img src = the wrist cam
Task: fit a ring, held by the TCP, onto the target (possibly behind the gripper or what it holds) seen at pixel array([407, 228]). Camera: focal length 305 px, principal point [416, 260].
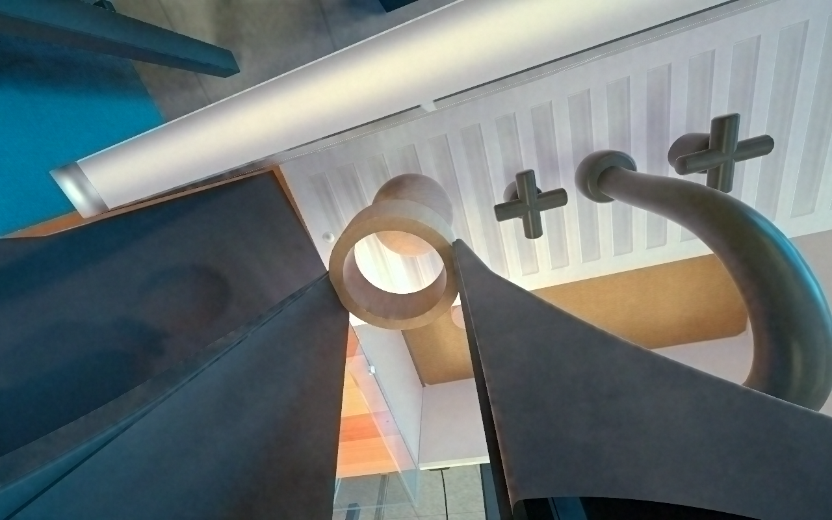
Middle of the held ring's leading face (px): [399, 255]
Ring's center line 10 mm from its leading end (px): [396, 270]
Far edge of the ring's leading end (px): [385, 301]
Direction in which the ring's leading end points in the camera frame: [0.05, -0.47, 0.88]
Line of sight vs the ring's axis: 28°
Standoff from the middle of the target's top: 29 mm
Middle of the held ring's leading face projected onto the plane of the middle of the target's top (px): [407, 229]
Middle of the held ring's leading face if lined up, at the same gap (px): [399, 254]

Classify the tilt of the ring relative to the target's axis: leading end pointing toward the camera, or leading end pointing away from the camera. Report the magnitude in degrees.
3° toward

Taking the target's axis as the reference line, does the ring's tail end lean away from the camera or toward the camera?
Away
